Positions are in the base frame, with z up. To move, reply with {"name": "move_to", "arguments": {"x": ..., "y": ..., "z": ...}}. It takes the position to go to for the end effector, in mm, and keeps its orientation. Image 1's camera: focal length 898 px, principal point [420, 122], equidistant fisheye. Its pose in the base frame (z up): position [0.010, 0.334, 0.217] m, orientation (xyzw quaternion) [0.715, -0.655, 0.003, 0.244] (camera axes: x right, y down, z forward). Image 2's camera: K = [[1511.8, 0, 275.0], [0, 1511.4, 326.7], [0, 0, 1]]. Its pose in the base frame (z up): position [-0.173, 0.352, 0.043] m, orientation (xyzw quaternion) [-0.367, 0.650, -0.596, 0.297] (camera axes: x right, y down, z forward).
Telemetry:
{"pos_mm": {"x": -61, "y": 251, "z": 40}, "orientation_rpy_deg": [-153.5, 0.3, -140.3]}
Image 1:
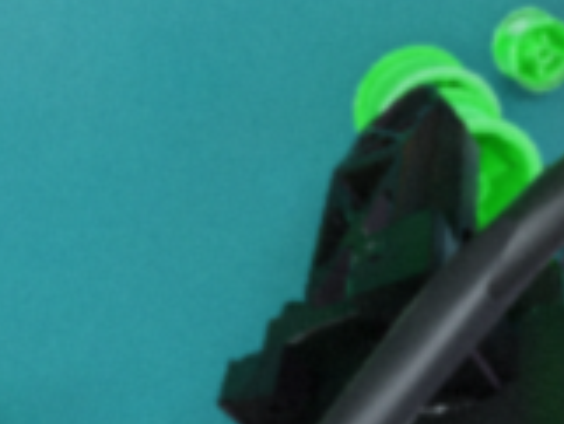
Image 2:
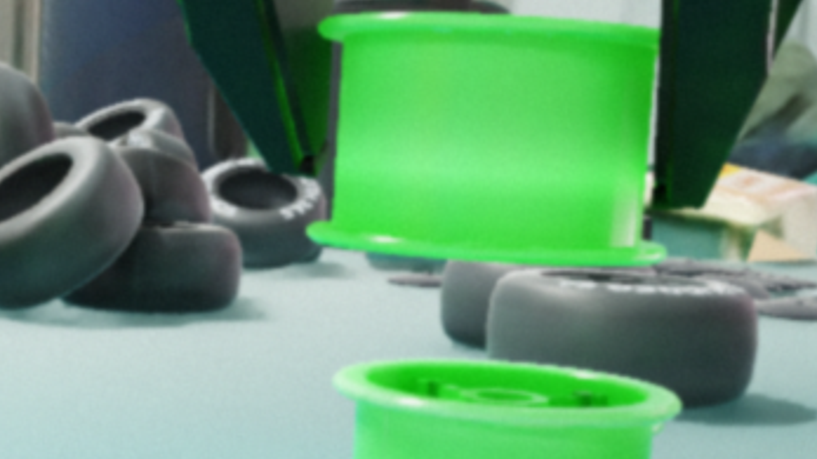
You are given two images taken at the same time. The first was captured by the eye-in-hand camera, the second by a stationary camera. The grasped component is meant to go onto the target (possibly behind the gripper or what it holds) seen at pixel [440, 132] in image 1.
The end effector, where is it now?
{"x": -61, "y": 251, "z": 40}

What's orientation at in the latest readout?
[-153.5, 0.3, -140.3]
